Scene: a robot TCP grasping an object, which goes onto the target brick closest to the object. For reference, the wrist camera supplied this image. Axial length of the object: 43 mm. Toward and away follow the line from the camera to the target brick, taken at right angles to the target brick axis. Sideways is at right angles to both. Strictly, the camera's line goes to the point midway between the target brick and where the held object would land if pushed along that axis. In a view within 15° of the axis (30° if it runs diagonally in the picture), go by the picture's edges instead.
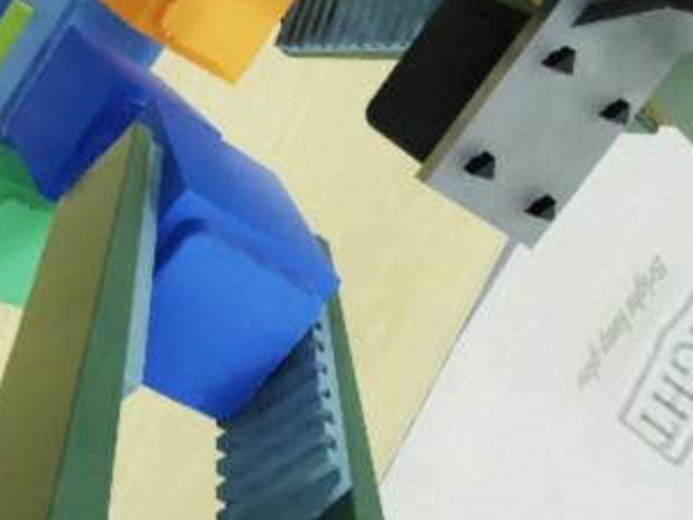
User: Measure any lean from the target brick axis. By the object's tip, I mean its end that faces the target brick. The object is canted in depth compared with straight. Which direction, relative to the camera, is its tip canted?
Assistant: Away from the camera
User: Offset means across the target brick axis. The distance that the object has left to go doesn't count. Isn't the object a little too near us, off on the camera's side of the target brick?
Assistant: Yes
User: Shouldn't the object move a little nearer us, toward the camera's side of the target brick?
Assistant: No
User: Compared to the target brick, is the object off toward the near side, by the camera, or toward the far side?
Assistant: Toward the near side, 4.0 mm.
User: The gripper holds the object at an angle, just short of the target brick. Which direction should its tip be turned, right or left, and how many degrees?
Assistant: Left, 11 degrees
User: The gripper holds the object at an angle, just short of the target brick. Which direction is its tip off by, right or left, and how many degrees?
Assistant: Right, 11 degrees
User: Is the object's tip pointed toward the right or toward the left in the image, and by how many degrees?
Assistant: Toward the right, 11°
